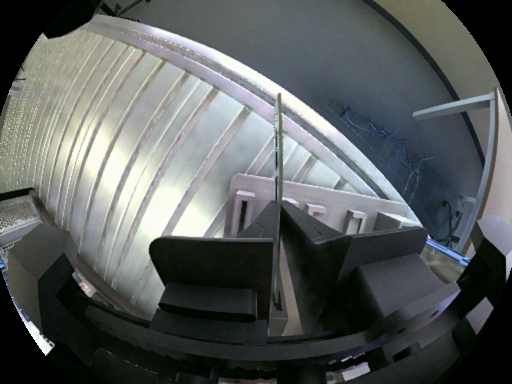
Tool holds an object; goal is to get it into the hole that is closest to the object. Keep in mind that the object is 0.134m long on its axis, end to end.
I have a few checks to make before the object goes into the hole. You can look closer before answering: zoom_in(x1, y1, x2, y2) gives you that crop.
zoom_in(140, 90, 390, 340)
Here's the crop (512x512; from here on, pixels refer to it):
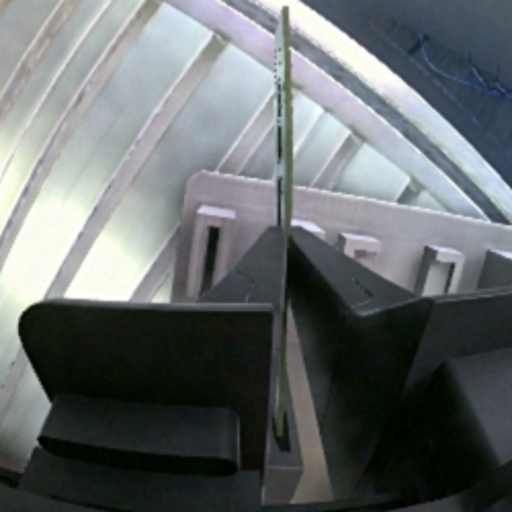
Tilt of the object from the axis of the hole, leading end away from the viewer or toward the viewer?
Away
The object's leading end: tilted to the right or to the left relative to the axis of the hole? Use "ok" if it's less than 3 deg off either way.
Right
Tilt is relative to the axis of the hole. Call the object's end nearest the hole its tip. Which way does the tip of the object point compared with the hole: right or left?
Right
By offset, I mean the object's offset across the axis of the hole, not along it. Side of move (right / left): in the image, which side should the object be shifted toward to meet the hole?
Right
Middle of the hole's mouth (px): [280, 422]
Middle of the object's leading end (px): [276, 408]
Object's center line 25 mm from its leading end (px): [279, 356]
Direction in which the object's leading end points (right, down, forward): [0.02, 0.98, 0.22]
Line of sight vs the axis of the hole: 51 deg
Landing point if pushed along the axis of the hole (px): [272, 421]
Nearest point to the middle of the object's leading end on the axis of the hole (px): [284, 408]
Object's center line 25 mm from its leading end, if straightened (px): [291, 354]
